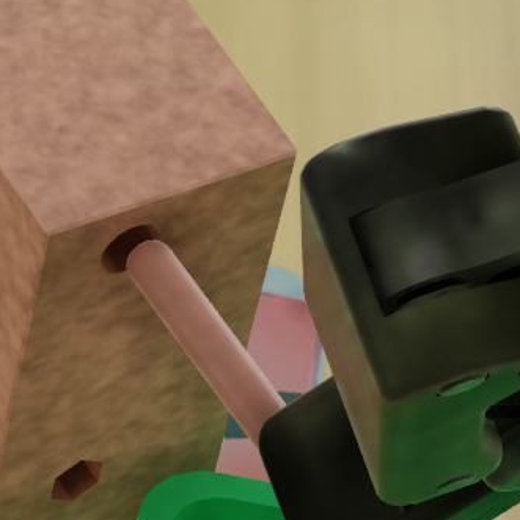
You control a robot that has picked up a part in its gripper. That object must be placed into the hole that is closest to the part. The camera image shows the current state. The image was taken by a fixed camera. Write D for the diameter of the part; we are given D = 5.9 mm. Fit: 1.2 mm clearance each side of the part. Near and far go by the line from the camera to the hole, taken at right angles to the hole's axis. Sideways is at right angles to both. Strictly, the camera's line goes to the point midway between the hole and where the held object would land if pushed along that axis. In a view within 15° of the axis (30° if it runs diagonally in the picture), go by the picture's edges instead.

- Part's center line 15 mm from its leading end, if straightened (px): (202, 337)
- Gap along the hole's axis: 3 mm
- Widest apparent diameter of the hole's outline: 68 px
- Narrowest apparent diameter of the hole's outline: 35 px
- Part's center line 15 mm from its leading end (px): (204, 336)
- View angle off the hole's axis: 59°
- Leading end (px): (141, 250)

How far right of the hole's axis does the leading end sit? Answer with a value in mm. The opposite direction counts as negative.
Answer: +1

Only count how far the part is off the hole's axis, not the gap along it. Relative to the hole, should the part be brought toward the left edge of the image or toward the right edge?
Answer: It should be brought toward the left edge.

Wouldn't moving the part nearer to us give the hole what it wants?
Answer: No
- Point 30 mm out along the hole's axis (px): (252, 422)
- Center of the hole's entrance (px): (130, 248)
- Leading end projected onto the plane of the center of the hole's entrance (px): (130, 236)
